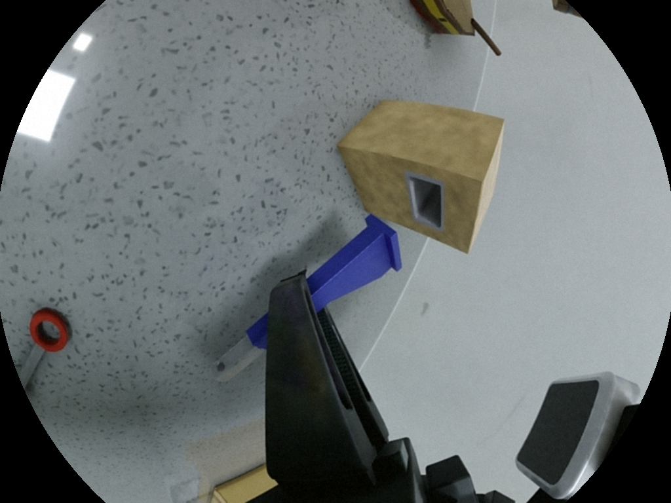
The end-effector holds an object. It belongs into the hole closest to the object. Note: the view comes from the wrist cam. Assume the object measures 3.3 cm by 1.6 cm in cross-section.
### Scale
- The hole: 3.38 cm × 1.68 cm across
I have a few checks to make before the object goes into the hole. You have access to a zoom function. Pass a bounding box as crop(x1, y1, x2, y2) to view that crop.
crop(120, 113, 510, 503)
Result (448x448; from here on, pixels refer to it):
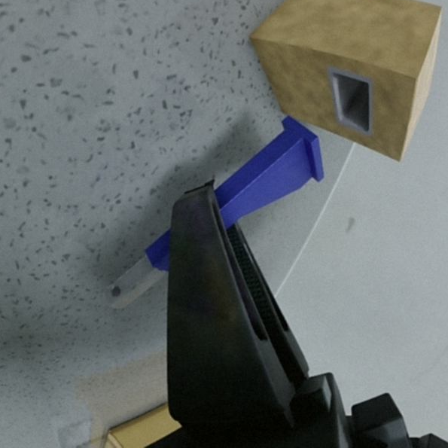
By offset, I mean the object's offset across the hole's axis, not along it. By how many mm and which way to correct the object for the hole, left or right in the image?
5.4 mm right
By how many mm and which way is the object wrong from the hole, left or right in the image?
5.4 mm left
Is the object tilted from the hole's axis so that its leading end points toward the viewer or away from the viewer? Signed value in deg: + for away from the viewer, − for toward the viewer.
-2
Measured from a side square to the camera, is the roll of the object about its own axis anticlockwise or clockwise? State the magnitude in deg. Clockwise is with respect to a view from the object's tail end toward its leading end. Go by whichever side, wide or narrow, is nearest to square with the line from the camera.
29° anticlockwise
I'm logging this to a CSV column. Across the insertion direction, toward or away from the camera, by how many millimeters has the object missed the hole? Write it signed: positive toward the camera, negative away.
-3.0
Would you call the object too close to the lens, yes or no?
No
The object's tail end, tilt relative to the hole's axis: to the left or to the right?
left
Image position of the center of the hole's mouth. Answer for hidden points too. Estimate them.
(352, 104)
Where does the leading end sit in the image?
(308, 149)
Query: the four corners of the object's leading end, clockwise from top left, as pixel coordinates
(288, 114), (318, 136), (325, 178), (301, 158)
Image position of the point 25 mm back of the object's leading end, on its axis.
(263, 189)
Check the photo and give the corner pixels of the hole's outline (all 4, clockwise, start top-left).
(330, 71), (368, 83), (368, 132), (338, 120)
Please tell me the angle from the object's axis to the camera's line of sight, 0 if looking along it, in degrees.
72
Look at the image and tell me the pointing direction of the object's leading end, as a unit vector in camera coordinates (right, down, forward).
[0.75, -0.65, 0.12]
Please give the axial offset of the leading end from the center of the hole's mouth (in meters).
0.0285
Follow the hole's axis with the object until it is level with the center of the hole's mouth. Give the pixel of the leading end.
(340, 100)
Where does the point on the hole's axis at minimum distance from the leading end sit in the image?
(321, 154)
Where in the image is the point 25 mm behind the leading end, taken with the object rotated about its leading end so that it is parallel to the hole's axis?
(274, 199)
